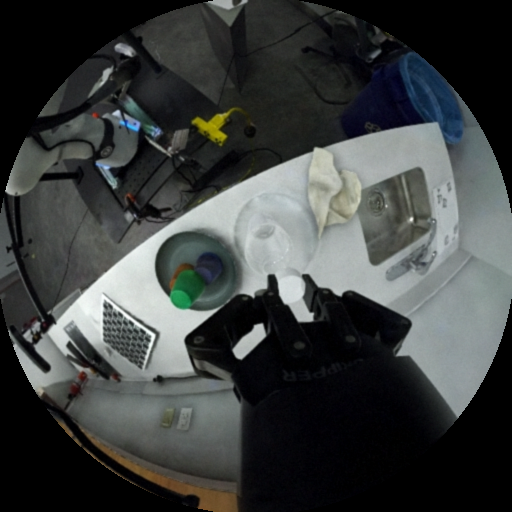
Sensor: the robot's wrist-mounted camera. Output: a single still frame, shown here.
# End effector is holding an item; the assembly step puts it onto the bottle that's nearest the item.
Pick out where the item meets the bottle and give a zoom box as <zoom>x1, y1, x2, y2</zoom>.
<zoom>250, 220, 350, 320</zoom>
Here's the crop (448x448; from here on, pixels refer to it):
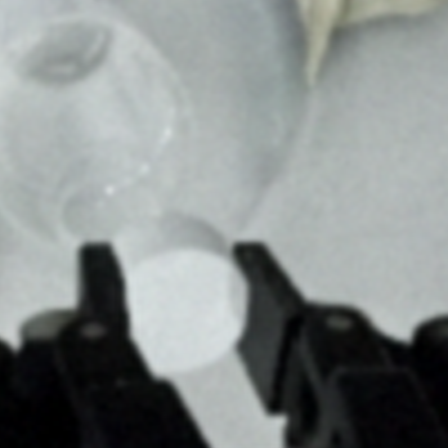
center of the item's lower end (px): (166, 273)
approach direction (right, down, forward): [-0.01, -0.33, 0.94]
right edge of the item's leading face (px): (230, 252)
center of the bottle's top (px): (103, 200)
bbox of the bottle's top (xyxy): [40, 140, 164, 256]

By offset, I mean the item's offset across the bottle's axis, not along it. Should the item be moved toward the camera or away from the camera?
toward the camera

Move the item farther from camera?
No
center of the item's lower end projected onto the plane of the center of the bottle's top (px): (141, 204)
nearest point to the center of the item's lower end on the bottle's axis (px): (121, 268)
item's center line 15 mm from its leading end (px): (178, 308)
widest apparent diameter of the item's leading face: 134 px
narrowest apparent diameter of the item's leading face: 115 px
